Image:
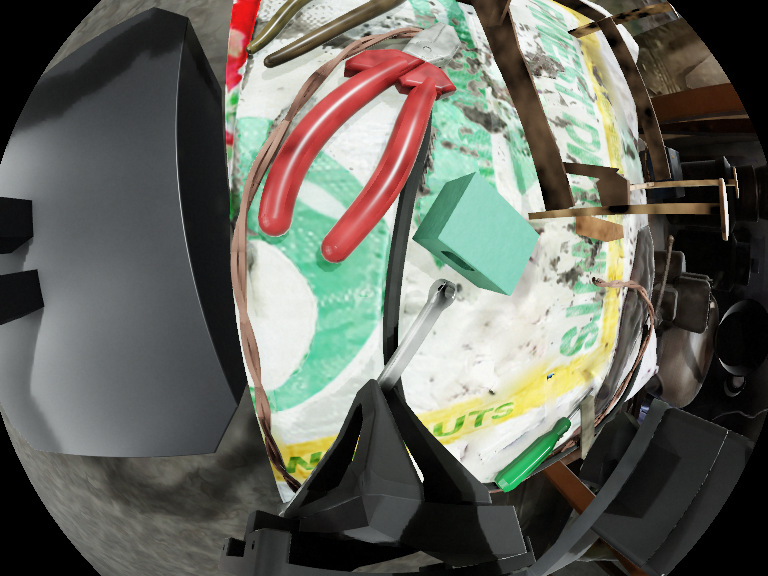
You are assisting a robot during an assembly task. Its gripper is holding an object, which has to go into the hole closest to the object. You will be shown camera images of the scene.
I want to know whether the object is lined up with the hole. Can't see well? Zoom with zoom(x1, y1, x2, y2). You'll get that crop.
zoom(380, 230, 540, 390)
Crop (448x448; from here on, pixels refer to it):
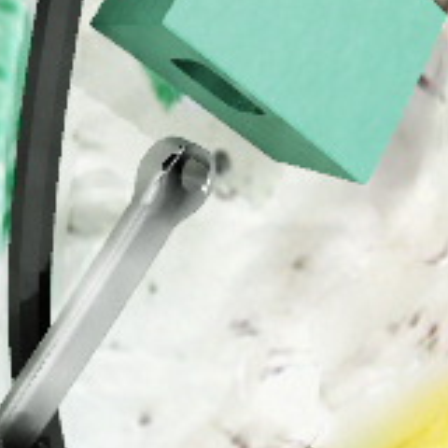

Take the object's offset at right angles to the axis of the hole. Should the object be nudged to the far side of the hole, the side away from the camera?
Yes

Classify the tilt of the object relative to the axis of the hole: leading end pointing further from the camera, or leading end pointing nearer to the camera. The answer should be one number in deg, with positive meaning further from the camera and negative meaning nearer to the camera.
-1.7

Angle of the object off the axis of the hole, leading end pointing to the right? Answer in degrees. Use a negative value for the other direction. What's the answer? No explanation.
+1.1

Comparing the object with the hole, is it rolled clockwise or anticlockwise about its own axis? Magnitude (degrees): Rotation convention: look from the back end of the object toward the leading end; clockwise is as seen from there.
Clockwise, 12.6°

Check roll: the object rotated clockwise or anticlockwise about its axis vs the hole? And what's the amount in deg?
Clockwise, 12.6°
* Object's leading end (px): [196, 143]
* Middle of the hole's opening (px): [217, 86]
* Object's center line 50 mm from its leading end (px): [50, 375]
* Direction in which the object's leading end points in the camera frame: [0.53, -0.85, -0.02]
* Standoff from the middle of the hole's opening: 12.9 mm
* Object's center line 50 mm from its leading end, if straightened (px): [53, 379]
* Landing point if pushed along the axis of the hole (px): [230, 83]
